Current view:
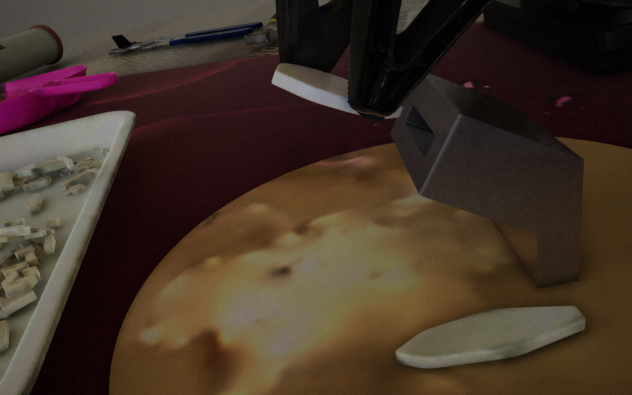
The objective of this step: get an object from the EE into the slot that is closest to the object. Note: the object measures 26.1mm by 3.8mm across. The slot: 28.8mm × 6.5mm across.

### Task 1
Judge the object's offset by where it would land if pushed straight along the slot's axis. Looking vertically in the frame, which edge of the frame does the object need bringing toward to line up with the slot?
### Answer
The bottom edge

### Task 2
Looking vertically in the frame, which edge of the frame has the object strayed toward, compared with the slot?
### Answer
The top edge

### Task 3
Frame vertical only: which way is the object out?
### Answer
Toward the top

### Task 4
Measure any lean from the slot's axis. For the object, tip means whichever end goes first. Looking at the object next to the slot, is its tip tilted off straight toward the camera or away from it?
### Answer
Its tip is tilted off away from the camera.

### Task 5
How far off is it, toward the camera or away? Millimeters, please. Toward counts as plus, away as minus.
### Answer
-10.3 mm

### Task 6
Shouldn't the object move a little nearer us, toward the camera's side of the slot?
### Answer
Yes

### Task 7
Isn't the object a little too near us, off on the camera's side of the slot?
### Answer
No

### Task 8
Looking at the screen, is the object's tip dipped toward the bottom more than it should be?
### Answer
No

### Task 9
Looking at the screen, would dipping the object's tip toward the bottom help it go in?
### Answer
Yes

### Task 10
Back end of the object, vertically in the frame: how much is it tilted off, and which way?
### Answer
4.5°, down

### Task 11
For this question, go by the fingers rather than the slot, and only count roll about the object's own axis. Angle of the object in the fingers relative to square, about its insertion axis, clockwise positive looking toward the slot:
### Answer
+4.6°
